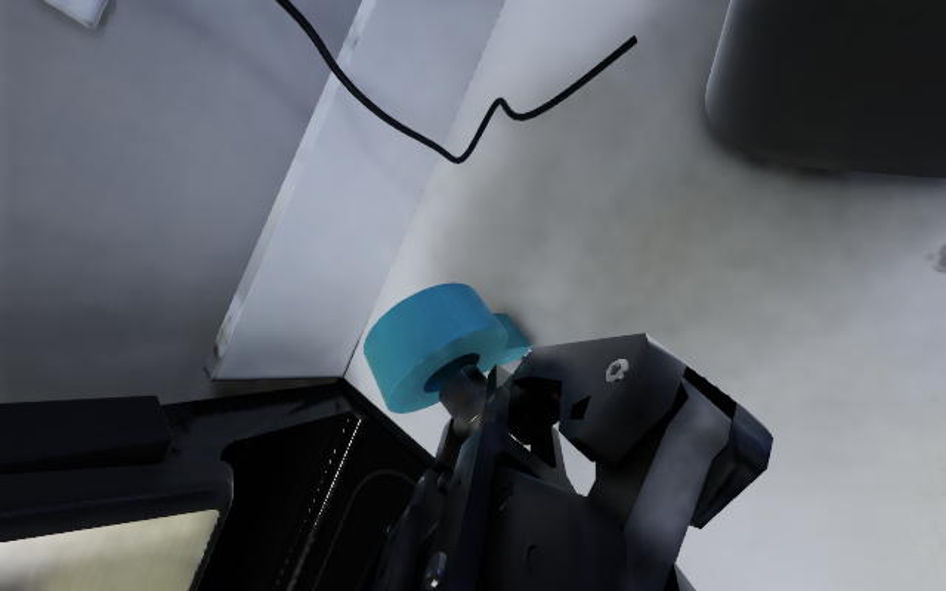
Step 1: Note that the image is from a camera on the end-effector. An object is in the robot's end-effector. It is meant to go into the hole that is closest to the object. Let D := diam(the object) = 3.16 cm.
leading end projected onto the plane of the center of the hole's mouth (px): (452, 373)
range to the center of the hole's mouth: 16.3 cm
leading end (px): (457, 381)
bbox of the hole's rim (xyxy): [423, 353, 479, 392]
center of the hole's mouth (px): (452, 373)
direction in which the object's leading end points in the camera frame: [-0.63, -0.58, 0.51]
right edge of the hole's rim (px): (479, 356)
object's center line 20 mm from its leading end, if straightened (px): (477, 415)

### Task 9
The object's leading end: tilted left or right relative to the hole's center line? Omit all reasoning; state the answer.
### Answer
left

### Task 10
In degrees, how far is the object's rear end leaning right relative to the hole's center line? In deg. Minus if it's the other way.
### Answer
8
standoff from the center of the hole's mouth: 5 mm

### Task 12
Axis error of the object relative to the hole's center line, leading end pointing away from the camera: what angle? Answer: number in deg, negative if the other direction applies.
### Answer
4

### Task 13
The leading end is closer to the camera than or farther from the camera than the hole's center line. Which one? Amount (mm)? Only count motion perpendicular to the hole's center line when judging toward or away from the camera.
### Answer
Can't tell exactly from this view: probably between 5 mm closer and 6 mm farther. I'd look again from closer, or from another side.
